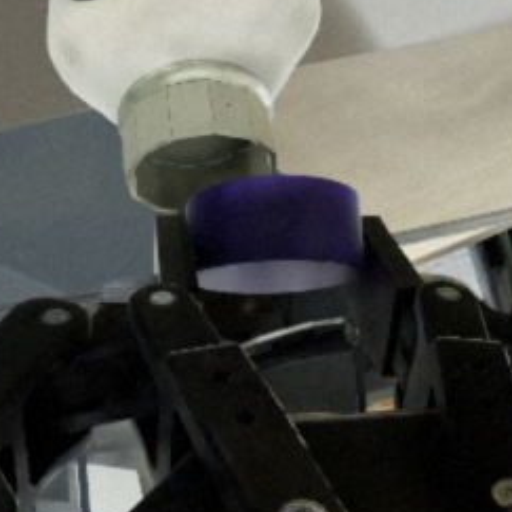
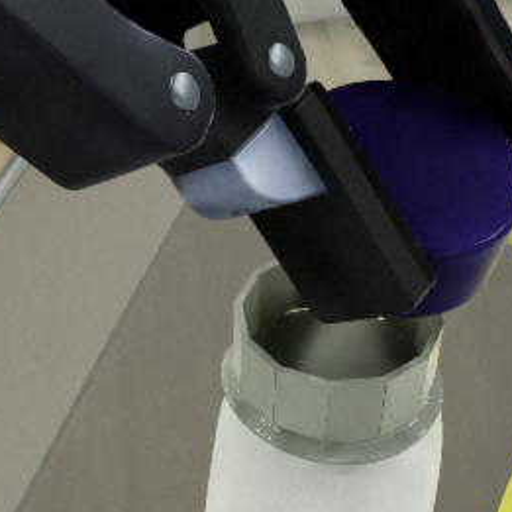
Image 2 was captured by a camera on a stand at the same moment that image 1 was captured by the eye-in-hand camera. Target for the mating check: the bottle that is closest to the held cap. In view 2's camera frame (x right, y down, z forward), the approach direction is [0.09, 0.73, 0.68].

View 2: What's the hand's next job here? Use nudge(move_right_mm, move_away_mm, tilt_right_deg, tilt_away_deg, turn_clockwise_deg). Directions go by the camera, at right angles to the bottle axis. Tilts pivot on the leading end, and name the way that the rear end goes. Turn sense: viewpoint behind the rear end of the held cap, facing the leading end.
nudge(-5.4, -14.1, -11, 10, 0)
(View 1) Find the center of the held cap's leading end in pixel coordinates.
(271, 203)
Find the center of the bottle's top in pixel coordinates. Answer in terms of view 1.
(202, 176)
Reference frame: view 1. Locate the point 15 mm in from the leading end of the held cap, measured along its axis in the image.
(274, 267)
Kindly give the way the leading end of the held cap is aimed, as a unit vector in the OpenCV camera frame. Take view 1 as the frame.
[0.01, -0.94, 0.33]
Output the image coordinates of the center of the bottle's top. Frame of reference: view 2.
(337, 312)
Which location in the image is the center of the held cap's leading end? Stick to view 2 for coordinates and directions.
(378, 226)
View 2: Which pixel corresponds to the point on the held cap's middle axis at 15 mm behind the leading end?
(403, 171)
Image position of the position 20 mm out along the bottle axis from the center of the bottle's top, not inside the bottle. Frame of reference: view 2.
(345, 224)
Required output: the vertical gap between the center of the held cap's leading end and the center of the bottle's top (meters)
0.009 m
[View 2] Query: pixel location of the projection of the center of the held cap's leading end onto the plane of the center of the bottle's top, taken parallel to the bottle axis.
(374, 263)
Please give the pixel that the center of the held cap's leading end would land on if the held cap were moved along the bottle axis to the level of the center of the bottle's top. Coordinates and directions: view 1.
(265, 171)
